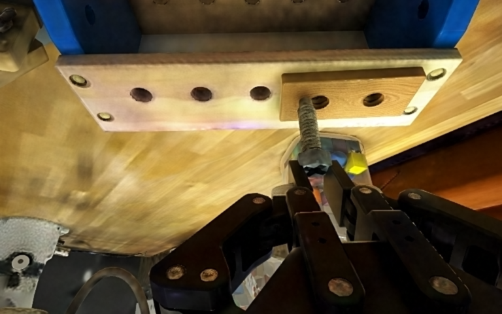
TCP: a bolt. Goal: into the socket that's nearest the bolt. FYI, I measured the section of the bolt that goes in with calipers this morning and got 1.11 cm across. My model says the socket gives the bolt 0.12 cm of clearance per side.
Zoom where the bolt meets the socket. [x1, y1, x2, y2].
[240, 70, 340, 170]
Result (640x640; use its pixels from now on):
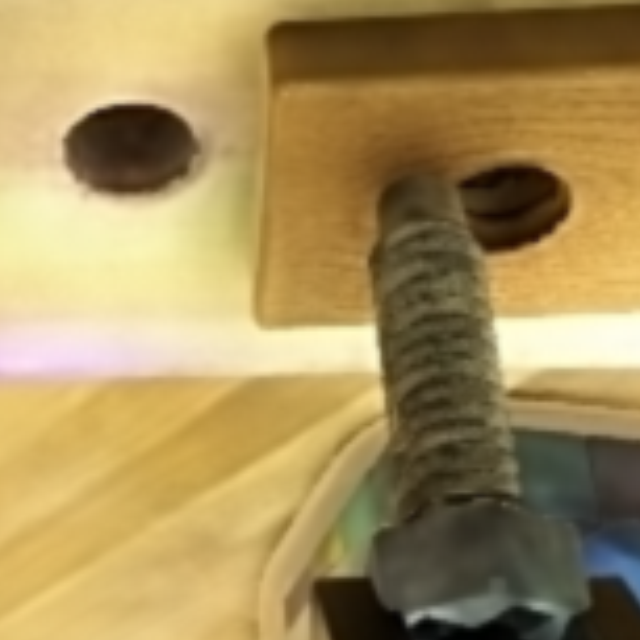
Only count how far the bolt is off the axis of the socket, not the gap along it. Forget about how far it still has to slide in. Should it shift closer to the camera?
No
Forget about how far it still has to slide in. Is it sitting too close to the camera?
Yes
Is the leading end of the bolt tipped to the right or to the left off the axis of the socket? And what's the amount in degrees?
1° right
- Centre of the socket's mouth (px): x=503, y=211
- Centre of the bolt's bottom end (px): x=417, y=197
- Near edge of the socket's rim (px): x=497, y=169
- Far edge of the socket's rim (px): x=508, y=250
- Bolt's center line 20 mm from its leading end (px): x=438, y=359
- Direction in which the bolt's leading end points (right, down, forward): [-0.01, -0.87, 0.49]
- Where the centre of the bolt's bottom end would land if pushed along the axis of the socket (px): x=414, y=183
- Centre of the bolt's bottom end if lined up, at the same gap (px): x=506, y=225
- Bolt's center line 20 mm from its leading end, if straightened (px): x=441, y=358
